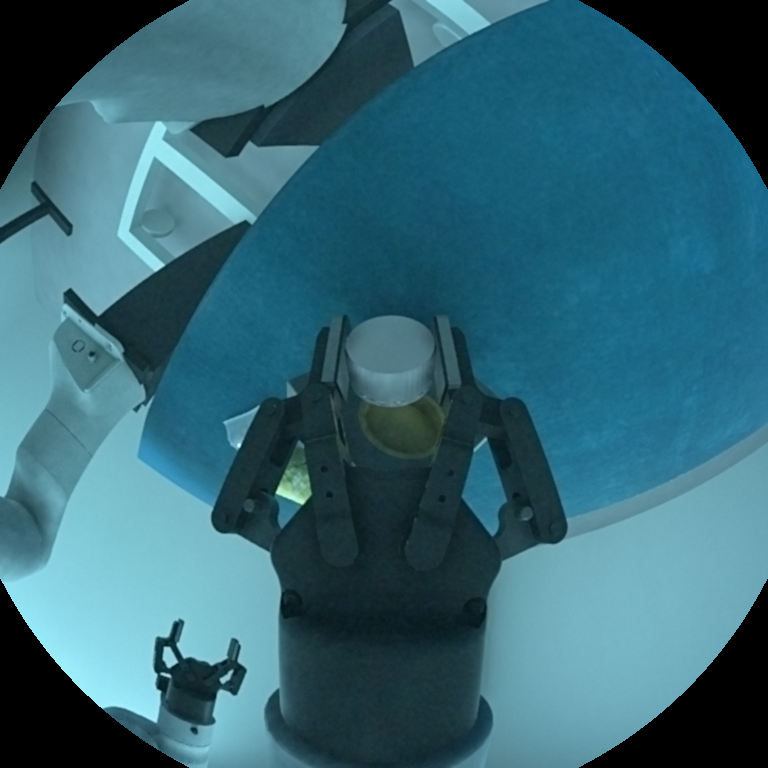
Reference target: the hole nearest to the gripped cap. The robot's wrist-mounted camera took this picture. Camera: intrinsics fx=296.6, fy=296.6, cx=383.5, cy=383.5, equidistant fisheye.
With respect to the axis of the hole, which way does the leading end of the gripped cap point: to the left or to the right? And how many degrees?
right, 13°
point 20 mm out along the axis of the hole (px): [414, 396]

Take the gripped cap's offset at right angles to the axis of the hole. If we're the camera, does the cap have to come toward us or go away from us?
away from us

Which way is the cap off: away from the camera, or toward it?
toward
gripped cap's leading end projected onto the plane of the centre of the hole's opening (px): [377, 415]
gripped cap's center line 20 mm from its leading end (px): [390, 343]
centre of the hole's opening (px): [404, 418]

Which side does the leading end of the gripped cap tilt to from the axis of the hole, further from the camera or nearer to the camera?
further

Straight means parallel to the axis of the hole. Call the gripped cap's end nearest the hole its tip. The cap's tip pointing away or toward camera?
away
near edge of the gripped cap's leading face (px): [378, 406]
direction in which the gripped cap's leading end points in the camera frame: [0.04, 0.66, 0.75]

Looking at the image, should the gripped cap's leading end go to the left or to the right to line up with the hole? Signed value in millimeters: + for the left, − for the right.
-15.1

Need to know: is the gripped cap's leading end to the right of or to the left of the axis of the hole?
left
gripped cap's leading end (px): [391, 373]
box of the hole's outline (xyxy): [364, 388, 442, 453]
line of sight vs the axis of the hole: 41°

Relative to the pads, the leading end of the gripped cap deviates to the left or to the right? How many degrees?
left, 1°
